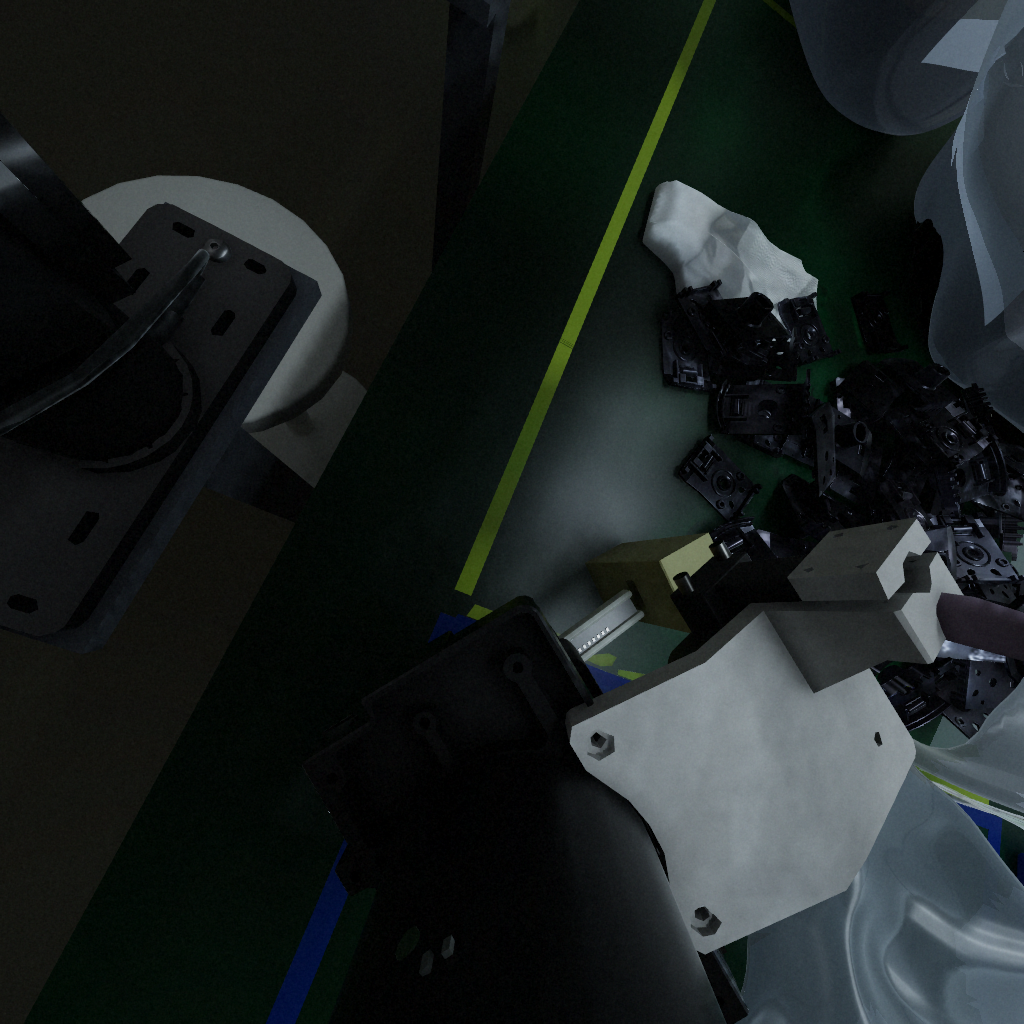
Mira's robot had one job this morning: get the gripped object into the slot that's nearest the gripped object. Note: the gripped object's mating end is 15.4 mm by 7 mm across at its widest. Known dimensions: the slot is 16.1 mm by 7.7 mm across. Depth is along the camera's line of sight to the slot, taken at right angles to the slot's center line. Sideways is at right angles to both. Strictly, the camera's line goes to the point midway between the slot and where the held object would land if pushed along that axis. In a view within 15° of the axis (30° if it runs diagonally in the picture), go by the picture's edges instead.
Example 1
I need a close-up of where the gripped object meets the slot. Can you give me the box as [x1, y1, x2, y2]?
[570, 550, 690, 670]
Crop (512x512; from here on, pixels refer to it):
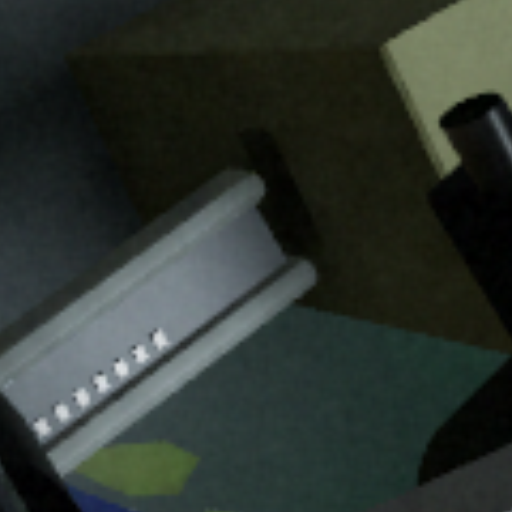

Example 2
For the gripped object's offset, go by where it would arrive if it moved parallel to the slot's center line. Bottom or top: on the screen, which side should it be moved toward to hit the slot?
top

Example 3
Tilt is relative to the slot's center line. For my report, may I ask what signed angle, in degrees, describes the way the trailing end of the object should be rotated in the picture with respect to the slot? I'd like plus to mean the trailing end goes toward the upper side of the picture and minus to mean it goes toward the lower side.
+5°

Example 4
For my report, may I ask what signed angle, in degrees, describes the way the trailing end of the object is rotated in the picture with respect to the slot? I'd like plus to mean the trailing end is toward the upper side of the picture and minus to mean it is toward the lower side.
-5°

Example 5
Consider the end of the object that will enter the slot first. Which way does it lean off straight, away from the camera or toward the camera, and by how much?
Toward the camera, 3°

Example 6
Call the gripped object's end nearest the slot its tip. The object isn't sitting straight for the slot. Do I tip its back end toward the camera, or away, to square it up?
Toward
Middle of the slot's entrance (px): [281, 191]
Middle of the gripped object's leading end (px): [276, 221]
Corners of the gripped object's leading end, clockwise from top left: [228, 163], [259, 166], [326, 281], [293, 273]
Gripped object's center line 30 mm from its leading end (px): [76, 369]
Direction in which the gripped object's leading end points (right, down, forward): [0.83, -0.49, 0.27]
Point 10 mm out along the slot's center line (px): [214, 230]
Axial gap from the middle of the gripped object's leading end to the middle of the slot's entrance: 3.0 mm
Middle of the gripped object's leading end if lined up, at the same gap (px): [261, 202]
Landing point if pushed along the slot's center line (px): [296, 209]
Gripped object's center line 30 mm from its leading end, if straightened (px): [66, 346]
